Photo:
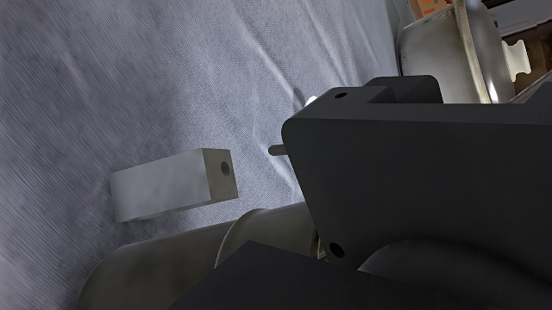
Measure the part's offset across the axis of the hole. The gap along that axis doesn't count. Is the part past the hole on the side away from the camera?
Yes
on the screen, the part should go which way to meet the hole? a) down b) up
a
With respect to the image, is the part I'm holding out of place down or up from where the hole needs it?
up
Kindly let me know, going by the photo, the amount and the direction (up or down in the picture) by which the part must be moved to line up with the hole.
Down, 2.4 mm
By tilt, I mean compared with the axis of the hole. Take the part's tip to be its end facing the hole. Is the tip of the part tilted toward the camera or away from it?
away
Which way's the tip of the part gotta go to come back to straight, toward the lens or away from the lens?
Toward
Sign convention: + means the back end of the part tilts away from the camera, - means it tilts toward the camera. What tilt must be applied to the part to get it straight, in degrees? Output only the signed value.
+8.9
